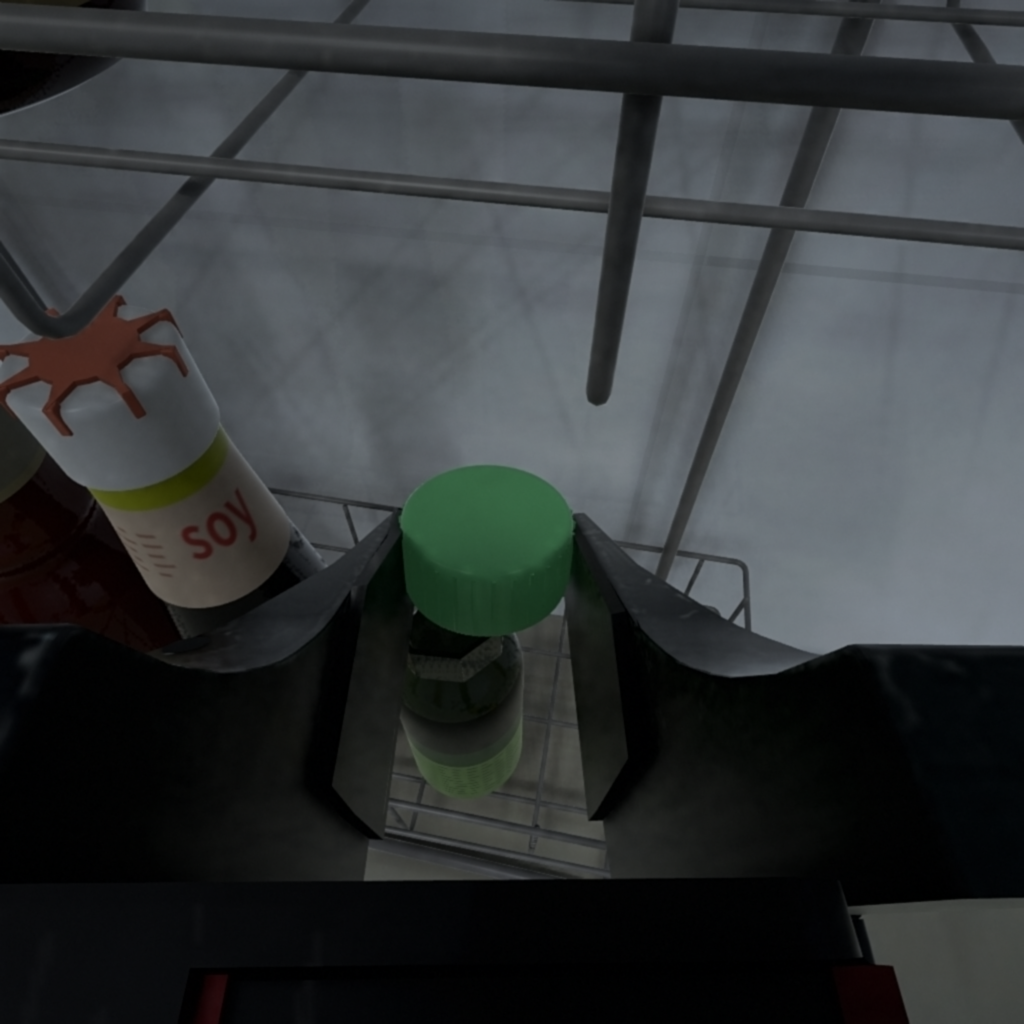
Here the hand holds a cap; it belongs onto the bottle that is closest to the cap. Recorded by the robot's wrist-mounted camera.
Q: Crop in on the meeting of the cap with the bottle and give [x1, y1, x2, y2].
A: [300, 480, 660, 840]
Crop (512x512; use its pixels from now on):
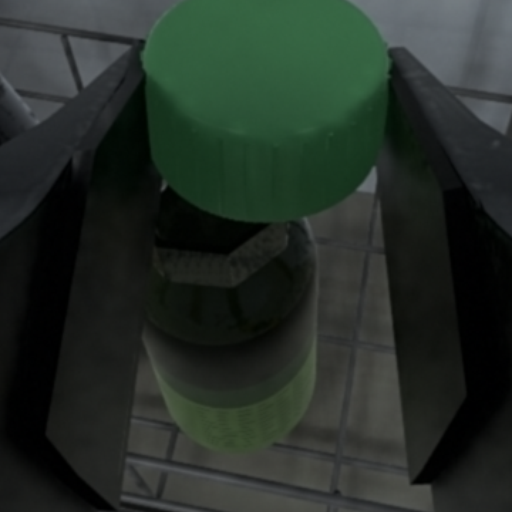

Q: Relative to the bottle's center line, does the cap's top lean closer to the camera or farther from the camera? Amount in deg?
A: farther, 13 degrees

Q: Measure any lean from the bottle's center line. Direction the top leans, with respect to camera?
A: Away from the camera.

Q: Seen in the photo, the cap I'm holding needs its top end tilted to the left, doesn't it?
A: Yes

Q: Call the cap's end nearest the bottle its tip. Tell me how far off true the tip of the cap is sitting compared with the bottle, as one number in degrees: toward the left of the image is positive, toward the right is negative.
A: 4°

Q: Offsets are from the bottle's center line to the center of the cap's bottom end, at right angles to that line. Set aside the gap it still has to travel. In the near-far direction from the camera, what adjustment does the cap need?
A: Move it farther from the camera.
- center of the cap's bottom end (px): (265, 132)
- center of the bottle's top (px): (208, 173)
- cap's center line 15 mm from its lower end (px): (266, 60)
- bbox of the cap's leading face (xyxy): [148, 56, 381, 224]
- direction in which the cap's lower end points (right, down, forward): [-0.03, 0.77, 0.64]
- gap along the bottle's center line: 16 mm
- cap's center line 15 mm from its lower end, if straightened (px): (261, 79)
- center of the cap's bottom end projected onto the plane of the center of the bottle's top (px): (268, 181)
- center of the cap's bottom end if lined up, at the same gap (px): (199, 123)
